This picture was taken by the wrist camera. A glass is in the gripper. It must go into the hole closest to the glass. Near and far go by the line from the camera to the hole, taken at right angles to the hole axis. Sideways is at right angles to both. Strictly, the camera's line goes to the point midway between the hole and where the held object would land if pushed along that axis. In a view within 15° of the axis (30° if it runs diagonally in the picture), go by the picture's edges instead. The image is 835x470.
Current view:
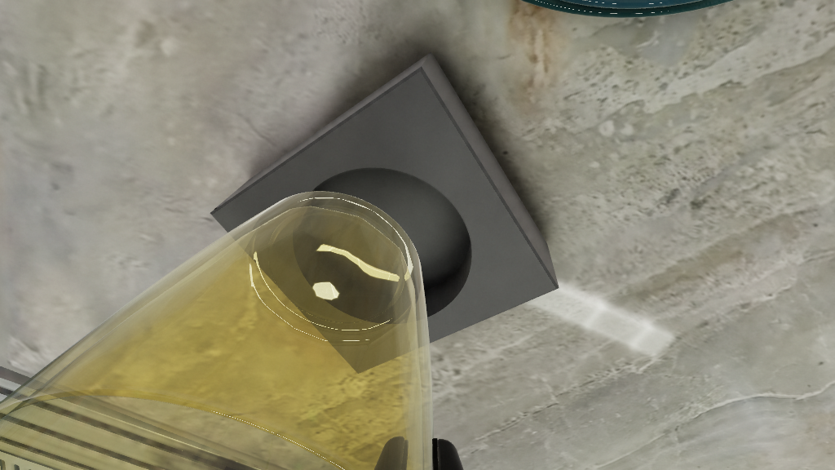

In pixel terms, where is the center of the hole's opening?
(380, 253)
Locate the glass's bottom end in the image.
(335, 268)
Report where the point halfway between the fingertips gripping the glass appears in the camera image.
(420, 463)
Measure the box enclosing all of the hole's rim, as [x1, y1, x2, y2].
[292, 167, 471, 324]
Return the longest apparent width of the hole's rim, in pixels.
182 px
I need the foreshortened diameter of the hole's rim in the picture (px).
152 px
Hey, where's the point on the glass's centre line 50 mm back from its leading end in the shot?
(284, 377)
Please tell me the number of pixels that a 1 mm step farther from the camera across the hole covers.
2.2
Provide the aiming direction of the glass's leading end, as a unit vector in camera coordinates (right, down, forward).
[0.11, -0.49, 0.86]
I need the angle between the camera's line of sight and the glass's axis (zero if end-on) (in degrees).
38°
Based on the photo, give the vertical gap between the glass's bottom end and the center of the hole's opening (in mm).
16.2 mm
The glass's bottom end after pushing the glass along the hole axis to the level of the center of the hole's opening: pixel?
(347, 245)
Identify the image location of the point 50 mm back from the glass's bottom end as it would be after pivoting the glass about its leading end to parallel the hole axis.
(282, 375)
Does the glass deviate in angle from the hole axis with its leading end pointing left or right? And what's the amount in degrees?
Left, 1°
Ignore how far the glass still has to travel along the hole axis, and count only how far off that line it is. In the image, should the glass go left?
No
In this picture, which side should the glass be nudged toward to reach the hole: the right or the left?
It should be nudged toward the right.
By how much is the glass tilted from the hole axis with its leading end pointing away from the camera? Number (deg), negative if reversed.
-1
